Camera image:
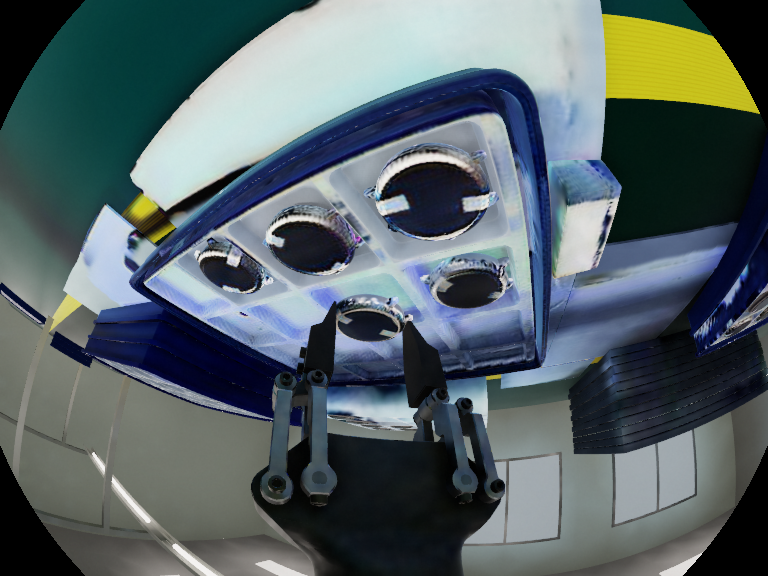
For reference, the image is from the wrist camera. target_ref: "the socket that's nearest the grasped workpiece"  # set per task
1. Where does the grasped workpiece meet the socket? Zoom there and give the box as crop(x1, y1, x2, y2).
crop(280, 190, 510, 420)
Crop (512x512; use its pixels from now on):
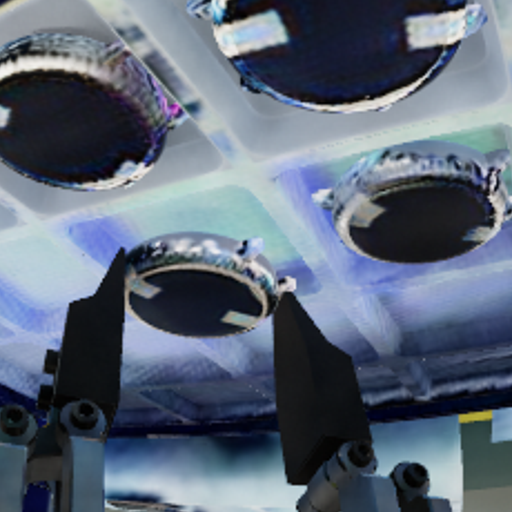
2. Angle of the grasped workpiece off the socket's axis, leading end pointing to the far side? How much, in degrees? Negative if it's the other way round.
4.9
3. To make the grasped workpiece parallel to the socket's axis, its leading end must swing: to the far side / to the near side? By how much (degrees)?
near side, 4.9 degrees
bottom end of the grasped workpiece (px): (198, 270)
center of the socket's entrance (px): (198, 263)
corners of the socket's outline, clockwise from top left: (52, 228), (244, 182), (329, 293), (167, 317)
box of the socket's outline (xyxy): [52, 182, 329, 317]
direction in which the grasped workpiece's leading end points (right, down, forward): [0.04, -0.79, 0.61]
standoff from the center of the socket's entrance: 2.2 mm
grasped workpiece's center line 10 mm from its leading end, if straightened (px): (195, 301)
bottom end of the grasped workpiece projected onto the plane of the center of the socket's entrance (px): (199, 263)
